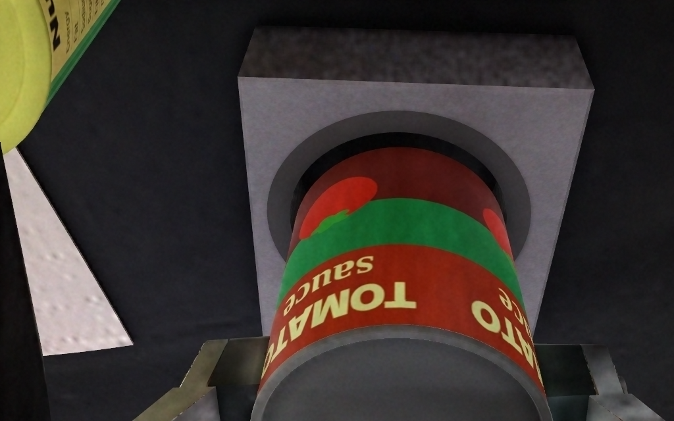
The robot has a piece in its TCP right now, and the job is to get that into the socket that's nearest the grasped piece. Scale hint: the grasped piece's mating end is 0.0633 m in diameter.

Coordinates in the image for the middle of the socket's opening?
[396, 222]
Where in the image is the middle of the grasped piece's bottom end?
[398, 240]
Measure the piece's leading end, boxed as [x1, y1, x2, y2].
[294, 146, 505, 322]
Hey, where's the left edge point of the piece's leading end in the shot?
[294, 239]
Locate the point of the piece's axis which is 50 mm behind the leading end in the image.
[399, 352]
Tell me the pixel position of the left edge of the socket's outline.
[289, 220]
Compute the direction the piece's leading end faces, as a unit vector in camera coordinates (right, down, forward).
[0.07, -0.51, 0.86]
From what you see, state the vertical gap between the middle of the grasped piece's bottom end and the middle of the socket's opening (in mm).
8 mm
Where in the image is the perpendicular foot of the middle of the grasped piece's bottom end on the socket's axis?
[396, 240]
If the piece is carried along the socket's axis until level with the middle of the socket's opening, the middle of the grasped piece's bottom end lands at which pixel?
[398, 222]
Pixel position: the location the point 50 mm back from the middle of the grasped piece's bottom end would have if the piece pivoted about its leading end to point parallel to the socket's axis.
[396, 374]
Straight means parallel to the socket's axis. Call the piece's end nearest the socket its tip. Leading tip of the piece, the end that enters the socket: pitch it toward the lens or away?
Toward the lens
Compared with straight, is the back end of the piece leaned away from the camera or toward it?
Toward the camera
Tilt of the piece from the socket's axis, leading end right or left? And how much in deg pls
left, 0.7°
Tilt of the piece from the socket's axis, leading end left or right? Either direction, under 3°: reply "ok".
ok
